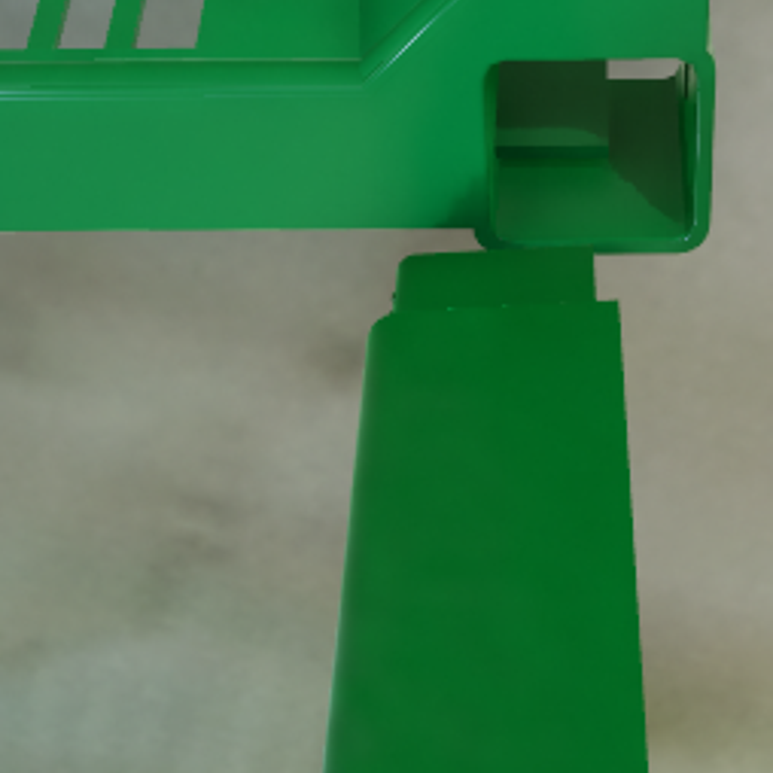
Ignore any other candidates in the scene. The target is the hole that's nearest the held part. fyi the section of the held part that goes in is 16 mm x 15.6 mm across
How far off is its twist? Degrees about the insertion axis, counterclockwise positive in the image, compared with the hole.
+3
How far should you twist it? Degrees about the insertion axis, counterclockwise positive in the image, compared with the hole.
-3
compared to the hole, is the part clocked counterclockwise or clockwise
counterclockwise
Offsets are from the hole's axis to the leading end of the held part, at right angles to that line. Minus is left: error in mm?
-6.8 mm
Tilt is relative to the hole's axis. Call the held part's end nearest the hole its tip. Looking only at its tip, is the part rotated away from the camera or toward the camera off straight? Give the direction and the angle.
Away from the camera, 3°
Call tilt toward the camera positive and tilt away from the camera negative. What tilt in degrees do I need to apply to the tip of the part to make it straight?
+3°
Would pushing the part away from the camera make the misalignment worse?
Yes
